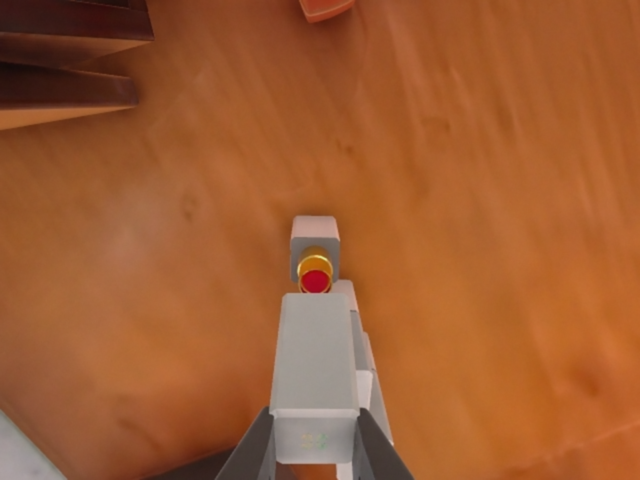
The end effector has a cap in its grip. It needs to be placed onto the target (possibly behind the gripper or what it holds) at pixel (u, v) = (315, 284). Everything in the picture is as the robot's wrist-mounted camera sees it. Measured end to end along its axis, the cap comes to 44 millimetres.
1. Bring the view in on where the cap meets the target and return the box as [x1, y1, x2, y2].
[160, 200, 410, 450]
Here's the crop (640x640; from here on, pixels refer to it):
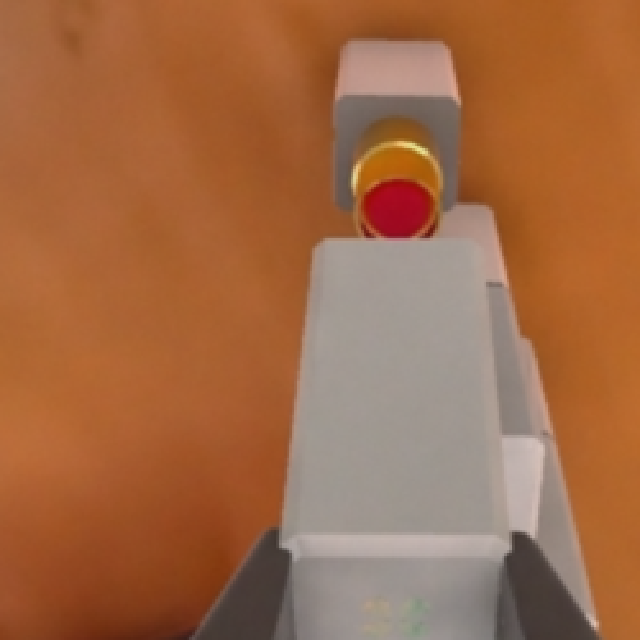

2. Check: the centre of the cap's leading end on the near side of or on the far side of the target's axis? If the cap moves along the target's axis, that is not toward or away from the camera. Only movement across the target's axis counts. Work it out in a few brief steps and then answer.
Leading end at (398, 302), target at (398, 215)
Gap along the axis ≈ 21.9 mm
Pushed straight on, it lands at (397, 227)
Its miss has a component of 11.4 px to the far side
Scale that way ≈ 6.03 px/mm
Offset = 11.4 / 6.03 = 1.9 mm
=> far side

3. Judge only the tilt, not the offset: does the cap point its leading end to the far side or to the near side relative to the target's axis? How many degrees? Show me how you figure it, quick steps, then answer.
If it were straight, the cap would be seen about 30° from end-on
It's seen about 42° from end-on
Its rear end leans 42 - 30 = 12° to the far side, so its leading end points to the near side
=> near side, 12 deg
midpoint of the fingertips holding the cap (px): (396, 576)
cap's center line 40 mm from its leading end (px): (395, 581)
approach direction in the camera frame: [-0.02, -0.33, 0.94]
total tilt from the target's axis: 12 deg
